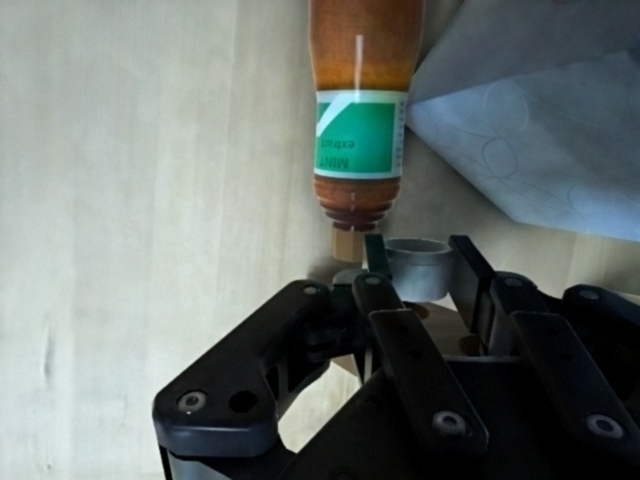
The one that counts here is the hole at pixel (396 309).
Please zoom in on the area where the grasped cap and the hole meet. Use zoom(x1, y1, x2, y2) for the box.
zoom(300, 220, 500, 420)
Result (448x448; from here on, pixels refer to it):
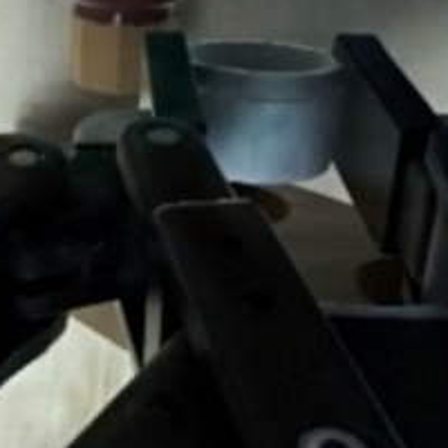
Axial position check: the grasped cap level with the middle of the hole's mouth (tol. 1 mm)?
No
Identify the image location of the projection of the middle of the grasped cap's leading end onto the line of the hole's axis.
(219, 132)
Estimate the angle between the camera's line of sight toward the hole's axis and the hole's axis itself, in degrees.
71
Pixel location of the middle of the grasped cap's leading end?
(250, 161)
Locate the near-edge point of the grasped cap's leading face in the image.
(249, 187)
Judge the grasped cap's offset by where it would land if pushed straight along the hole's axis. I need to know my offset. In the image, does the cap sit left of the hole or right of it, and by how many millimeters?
Right of it, 6.0 mm
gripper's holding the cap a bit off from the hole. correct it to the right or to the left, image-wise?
to the left
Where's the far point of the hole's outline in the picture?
(217, 178)
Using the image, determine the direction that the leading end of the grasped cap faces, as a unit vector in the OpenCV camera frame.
[-0.02, 0.98, 0.19]
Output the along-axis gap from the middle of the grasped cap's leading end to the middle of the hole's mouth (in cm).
1.45
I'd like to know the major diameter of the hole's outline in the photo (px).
151
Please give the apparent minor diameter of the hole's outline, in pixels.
48
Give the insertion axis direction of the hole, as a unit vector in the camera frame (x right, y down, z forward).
[-0.03, 0.98, 0.17]
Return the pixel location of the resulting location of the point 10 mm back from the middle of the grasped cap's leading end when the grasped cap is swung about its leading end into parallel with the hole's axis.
(254, 108)
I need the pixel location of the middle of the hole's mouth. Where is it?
(215, 201)
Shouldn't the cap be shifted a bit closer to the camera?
No
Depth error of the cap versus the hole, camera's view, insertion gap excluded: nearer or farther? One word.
nearer
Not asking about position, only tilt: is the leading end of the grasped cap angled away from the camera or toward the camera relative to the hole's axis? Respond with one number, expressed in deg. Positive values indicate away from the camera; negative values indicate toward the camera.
1
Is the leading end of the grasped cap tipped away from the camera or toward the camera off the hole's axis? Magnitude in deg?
1° away
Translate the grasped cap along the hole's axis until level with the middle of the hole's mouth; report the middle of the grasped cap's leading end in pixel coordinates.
(244, 238)
